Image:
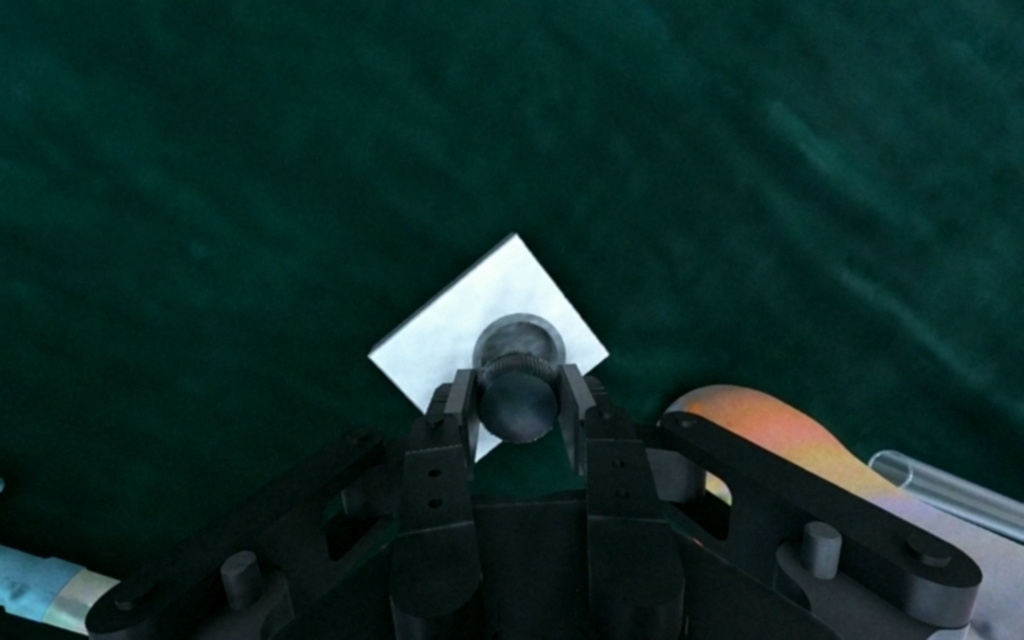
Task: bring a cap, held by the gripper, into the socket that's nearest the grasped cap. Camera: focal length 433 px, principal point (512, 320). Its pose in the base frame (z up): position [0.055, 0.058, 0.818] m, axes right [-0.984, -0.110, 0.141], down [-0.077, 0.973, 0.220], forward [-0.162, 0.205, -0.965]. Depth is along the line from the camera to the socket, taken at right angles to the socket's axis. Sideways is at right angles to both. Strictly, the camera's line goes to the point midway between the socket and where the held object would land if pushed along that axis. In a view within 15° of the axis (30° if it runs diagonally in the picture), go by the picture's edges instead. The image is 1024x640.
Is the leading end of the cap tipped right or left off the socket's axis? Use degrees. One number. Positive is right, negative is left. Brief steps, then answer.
Leading end at (517, 386)
10 mm back along its center line: (518, 399)
If it were straight, that would be at (521, 396)
The difference has a component of 4.2 px left
At about 2.82 px/mm, that's 4.2 / 2.82 = 1.5 mm
Its rear end leans asin(1.5 / 10) = 9° that way, so its leading end points right
Answer: +9

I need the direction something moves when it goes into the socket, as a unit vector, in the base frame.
[0.00, 0.00, -1.00]

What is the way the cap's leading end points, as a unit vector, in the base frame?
[-0.11, -0.11, -0.99]

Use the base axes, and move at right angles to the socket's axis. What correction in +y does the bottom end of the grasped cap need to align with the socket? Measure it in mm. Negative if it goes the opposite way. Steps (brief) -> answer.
Move right ≈ 5.3 mm, along [-0.87, -0.50, 0.00]
Move away from the camera ≈ -5.7 mm, along [-0.50, 0.87, 0.00]
y: 5.3 × -0.5 + -5.7 × 0.87 = -7.6 mm
Answer: -7.6

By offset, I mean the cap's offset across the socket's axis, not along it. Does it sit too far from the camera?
Yes.

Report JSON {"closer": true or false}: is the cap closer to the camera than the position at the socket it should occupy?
{"closer": false}

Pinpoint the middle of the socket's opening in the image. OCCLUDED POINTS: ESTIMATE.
(519, 359)

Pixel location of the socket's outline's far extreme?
(534, 391)

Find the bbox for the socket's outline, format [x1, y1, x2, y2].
[481, 321, 557, 395]

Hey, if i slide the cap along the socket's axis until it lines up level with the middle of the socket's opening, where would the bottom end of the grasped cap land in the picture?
(513, 377)
